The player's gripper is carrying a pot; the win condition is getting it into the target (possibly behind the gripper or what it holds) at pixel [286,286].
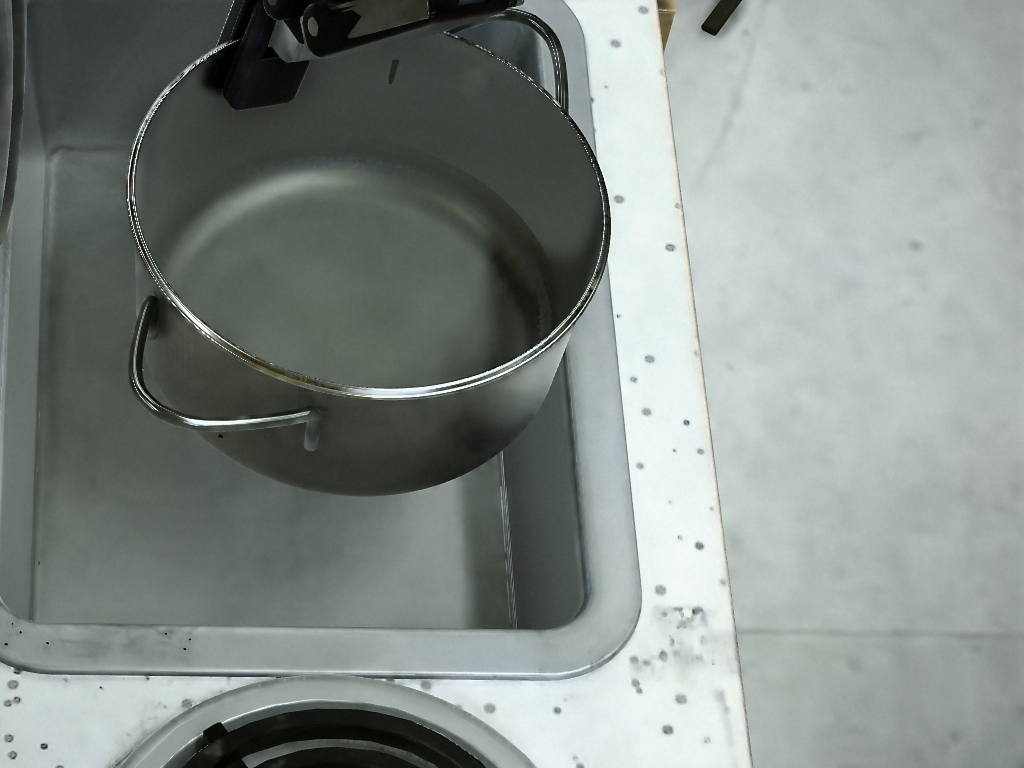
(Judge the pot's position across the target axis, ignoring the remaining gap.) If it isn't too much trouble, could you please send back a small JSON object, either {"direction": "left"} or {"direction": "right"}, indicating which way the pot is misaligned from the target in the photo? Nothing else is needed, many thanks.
{"direction": "right"}
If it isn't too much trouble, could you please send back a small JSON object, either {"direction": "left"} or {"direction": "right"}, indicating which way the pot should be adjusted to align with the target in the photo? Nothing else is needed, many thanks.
{"direction": "left"}
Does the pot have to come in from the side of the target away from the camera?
No
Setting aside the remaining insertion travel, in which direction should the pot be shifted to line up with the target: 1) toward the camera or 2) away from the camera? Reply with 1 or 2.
2
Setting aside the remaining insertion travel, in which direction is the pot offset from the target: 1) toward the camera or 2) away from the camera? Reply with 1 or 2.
1
